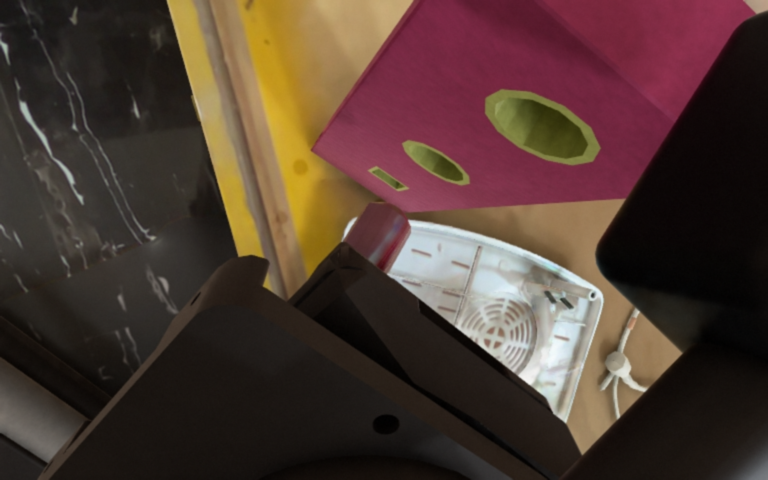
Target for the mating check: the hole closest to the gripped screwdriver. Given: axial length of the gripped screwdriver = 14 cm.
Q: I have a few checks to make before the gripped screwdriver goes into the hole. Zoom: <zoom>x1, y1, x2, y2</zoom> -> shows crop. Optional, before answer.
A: <zoom>340, 80, 530, 270</zoom>
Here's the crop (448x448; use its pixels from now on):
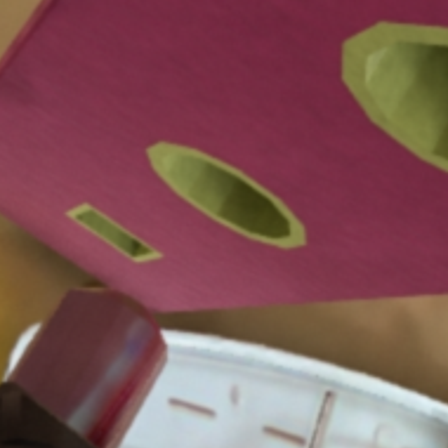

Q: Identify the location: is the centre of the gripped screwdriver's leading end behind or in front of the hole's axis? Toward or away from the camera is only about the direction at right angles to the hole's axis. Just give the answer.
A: In front

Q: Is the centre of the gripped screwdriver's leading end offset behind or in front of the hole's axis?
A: In front

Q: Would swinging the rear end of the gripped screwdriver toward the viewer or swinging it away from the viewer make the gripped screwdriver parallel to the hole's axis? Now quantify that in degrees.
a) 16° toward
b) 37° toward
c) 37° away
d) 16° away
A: d

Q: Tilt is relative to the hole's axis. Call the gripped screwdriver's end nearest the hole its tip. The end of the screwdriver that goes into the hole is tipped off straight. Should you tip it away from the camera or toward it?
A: toward
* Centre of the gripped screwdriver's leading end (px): [123, 310]
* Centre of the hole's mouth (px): [225, 197]
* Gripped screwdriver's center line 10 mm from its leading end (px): [95, 358]
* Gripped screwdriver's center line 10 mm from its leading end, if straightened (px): [92, 361]
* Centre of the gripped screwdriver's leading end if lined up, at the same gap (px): [145, 329]
